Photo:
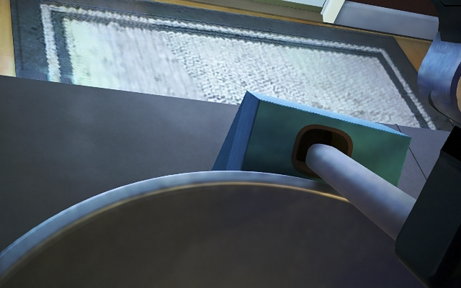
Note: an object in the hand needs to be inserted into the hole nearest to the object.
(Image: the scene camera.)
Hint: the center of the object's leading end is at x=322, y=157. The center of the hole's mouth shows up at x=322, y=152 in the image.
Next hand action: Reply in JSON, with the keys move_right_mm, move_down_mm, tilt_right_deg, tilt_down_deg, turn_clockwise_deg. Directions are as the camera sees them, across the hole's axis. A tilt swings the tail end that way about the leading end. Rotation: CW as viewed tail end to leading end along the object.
{"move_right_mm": 0.2, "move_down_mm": -1.5, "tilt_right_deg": 0, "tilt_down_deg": -1, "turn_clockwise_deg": 0}

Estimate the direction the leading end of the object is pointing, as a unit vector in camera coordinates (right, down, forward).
[-0.10, -0.18, 0.98]

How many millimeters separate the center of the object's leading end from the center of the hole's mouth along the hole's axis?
1 mm

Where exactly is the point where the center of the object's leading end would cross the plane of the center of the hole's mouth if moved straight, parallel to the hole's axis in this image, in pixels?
x=321, y=156
